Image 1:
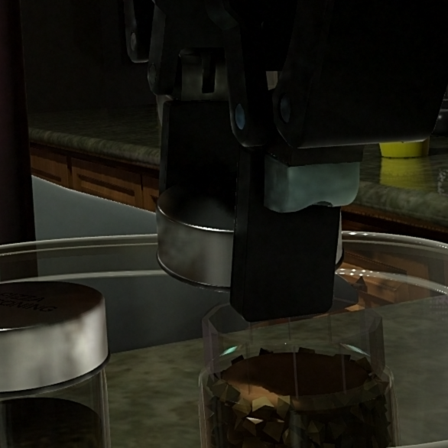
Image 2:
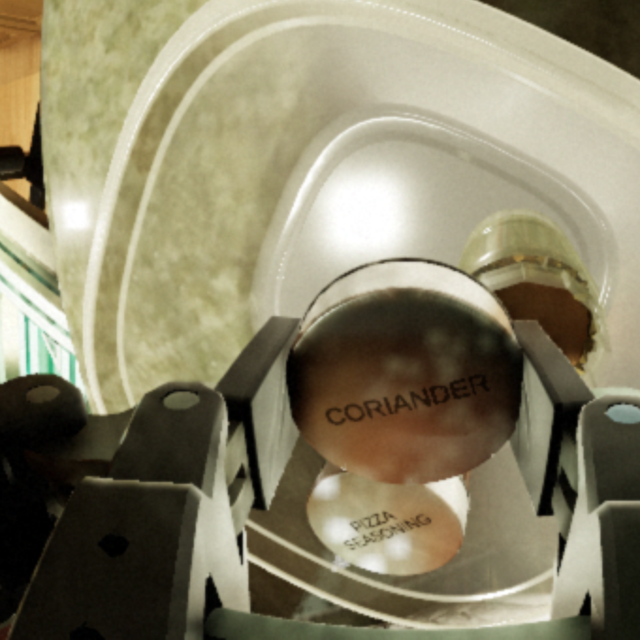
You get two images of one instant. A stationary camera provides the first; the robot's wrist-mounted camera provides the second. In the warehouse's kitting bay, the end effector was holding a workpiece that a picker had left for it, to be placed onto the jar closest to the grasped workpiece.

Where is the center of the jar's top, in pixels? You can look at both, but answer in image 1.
(289, 316)
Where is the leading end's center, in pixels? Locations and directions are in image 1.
(249, 254)
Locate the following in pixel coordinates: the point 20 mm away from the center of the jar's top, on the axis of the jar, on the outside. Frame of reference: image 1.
(283, 223)
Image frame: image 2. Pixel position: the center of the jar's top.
(526, 358)
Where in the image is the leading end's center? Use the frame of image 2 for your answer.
(406, 360)
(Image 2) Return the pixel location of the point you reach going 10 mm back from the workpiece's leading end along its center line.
(406, 387)
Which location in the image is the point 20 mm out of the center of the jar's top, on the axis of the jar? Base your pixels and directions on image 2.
(529, 407)
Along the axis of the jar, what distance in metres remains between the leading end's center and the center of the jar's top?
0.0087 m
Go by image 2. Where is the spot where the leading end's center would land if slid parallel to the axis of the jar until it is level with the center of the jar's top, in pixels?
(414, 343)
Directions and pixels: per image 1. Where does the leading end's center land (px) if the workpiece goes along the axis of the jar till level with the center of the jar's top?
(251, 290)
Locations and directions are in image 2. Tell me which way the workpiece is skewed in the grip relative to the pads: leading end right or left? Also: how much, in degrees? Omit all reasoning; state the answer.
0°
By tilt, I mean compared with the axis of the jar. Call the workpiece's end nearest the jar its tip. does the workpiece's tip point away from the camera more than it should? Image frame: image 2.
no
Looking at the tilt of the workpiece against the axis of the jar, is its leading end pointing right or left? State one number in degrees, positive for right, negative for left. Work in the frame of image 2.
-11
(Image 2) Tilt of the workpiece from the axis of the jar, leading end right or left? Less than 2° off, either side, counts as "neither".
left
